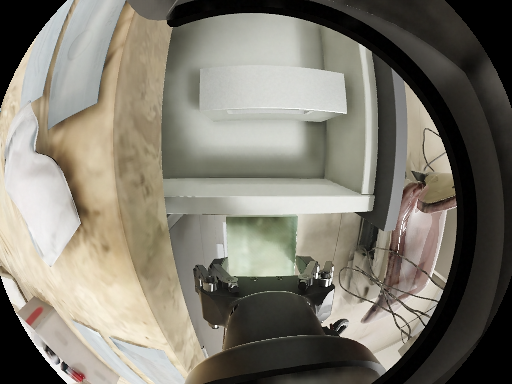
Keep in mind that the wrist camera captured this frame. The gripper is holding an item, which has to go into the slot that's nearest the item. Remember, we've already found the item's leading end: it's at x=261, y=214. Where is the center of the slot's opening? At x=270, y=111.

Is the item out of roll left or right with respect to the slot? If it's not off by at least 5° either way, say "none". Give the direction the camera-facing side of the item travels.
none
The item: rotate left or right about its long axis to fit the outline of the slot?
Right
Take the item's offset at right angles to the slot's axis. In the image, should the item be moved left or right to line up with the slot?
Right
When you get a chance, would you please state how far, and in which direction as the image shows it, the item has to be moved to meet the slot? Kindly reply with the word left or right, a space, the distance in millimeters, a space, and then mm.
right 11.0 mm
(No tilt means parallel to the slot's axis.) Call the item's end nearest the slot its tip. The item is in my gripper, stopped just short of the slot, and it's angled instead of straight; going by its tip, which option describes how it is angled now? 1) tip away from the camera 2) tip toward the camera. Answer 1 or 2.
1
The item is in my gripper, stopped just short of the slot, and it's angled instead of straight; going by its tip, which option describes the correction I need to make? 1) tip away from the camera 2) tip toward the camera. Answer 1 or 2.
2
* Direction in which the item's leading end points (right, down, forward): [-0.01, -0.99, -0.11]
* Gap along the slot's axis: 114.0 mm
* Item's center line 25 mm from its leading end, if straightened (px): x=262, y=234
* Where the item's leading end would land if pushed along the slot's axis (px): x=259, y=111
